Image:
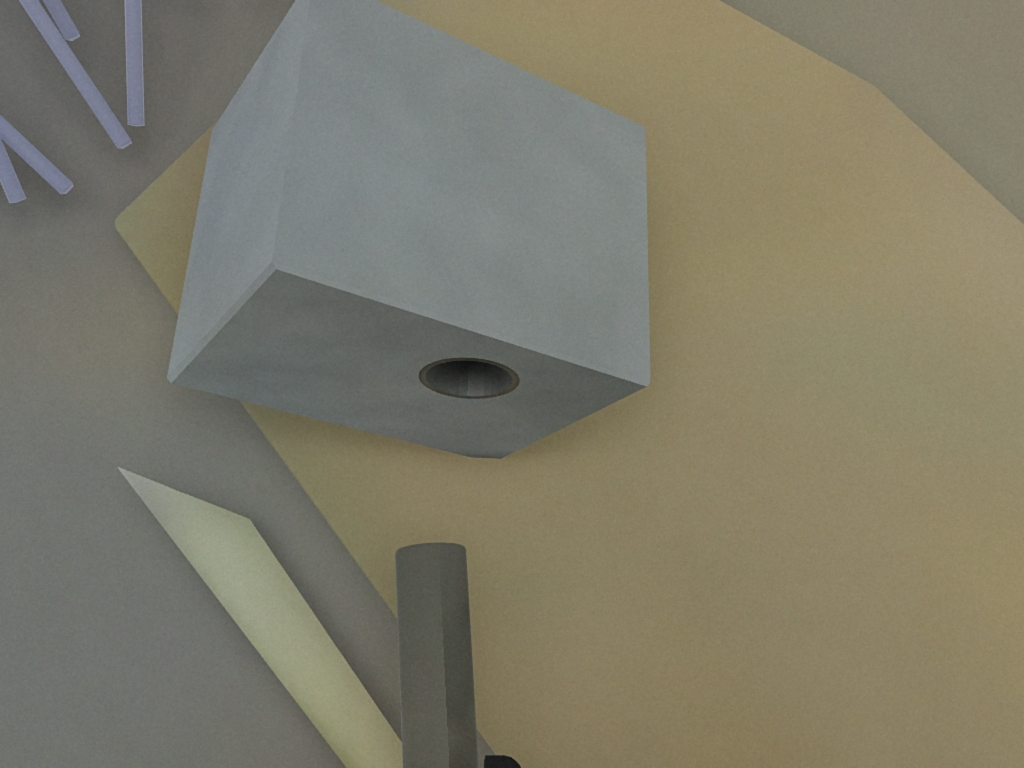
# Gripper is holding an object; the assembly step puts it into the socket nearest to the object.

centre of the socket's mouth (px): (469, 379)
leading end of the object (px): (430, 548)
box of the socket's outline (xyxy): [425, 360, 512, 396]
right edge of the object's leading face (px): (465, 546)
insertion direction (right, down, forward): [0.03, -0.91, 0.40]
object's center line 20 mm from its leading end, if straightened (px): (418, 734)
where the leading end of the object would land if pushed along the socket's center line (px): (441, 378)
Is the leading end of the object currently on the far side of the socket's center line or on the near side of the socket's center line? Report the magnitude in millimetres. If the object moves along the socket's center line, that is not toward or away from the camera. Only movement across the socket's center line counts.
far side, 0.4 mm
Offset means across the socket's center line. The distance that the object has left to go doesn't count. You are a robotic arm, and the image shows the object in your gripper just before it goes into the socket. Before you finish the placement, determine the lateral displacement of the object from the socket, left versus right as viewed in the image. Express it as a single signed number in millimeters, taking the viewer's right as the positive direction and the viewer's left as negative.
-3.3 mm
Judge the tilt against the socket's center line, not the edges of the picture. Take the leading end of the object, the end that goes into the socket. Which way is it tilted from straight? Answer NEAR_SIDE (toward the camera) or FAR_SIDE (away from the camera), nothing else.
NEAR_SIDE
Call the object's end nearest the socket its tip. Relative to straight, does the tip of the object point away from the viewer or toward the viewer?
toward
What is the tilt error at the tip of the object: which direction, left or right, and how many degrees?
Left, 6°
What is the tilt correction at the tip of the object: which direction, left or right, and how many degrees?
Right, 6°
